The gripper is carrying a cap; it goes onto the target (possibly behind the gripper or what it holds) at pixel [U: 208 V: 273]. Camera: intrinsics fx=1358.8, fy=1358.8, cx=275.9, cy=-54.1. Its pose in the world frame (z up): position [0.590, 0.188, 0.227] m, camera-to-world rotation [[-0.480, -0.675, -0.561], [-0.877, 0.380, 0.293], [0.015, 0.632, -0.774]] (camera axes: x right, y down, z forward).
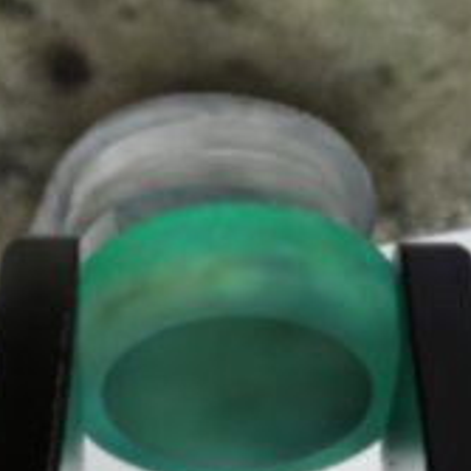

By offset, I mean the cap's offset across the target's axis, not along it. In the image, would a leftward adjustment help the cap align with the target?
Yes
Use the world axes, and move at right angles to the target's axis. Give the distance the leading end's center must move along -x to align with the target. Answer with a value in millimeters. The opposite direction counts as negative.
-2.9
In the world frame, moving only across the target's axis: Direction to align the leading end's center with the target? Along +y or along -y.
+y
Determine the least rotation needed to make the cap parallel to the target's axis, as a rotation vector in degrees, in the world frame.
[0, 1, 0]
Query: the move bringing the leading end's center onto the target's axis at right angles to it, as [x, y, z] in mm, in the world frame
[2.9, 1.4, 0.0]
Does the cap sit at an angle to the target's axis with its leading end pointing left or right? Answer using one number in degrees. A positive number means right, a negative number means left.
-1
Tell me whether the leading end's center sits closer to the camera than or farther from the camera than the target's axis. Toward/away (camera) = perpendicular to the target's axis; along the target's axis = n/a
farther
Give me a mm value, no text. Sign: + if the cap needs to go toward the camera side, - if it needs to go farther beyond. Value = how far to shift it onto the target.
1.8
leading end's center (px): (237, 309)
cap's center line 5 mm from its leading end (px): (237, 356)
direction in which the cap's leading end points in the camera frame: [-0.03, -0.64, 0.77]
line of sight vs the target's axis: 53°
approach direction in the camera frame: [-0.02, -0.63, 0.77]
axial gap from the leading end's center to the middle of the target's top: 2.6 mm
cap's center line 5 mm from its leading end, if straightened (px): (237, 356)
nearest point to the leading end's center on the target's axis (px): (207, 296)
